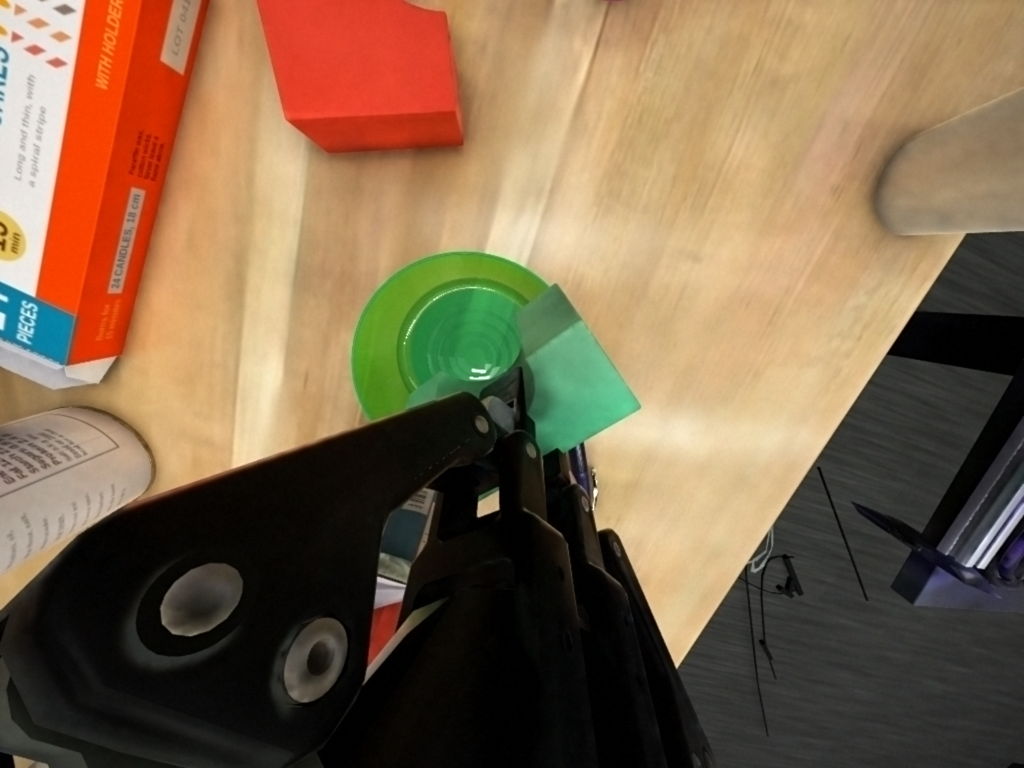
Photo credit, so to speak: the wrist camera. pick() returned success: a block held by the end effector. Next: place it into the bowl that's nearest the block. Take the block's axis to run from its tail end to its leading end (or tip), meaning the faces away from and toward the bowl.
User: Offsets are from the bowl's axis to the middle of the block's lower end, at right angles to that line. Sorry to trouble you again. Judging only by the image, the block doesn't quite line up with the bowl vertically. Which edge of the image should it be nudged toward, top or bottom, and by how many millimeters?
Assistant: Bottom, 9.3 mm
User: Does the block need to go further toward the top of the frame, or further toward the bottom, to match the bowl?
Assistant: Further toward the bottom
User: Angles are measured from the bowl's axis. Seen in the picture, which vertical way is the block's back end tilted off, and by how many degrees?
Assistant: Down, 15°
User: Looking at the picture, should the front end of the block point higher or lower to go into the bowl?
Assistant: lower
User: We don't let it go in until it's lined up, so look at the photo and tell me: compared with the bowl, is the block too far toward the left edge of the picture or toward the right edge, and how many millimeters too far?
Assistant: Toward the right edge, 18.1 mm
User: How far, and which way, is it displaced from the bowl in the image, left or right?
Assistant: 18.1 mm right
